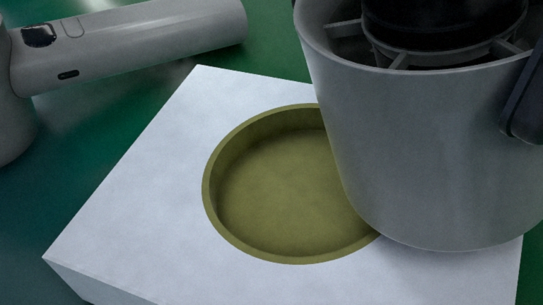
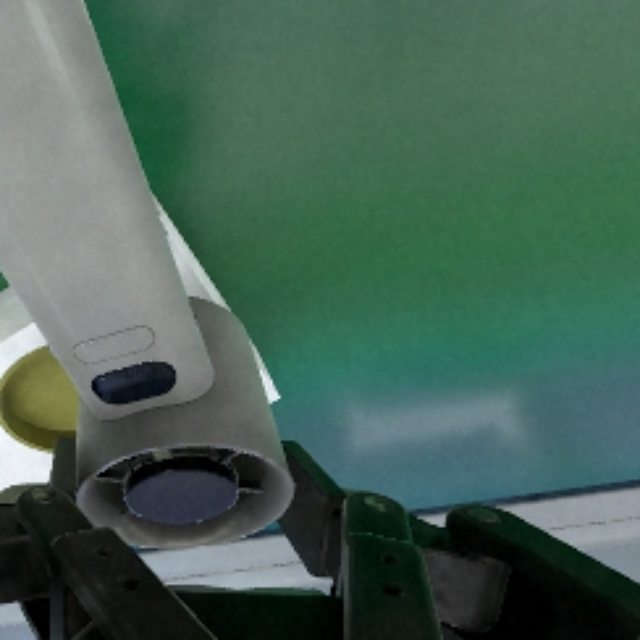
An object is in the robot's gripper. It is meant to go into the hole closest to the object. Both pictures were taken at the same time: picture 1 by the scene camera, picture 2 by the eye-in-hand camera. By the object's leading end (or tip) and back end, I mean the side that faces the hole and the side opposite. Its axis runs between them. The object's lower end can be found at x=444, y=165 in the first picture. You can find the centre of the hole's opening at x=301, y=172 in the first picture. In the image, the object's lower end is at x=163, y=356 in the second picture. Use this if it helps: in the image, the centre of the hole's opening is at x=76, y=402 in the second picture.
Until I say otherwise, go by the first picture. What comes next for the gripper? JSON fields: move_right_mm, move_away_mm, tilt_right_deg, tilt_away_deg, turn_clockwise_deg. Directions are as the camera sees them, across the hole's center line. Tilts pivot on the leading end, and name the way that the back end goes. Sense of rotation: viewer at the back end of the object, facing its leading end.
{"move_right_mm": -39.6, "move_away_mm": 3.3, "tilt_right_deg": 8, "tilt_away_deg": -1, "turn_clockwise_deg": 0}
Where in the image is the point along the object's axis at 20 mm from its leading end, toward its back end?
x=442, y=110
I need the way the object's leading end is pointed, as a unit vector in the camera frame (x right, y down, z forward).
[0.26, 0.68, 0.69]
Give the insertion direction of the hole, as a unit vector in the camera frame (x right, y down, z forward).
[0.14, 0.67, 0.73]
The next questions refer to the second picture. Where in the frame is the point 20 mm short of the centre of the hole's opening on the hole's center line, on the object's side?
x=82, y=444
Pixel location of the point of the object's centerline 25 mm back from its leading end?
x=170, y=417
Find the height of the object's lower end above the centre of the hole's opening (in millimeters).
8.9
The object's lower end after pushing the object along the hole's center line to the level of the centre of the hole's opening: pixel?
x=157, y=339
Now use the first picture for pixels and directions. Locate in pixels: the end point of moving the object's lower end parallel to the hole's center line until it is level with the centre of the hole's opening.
x=440, y=185
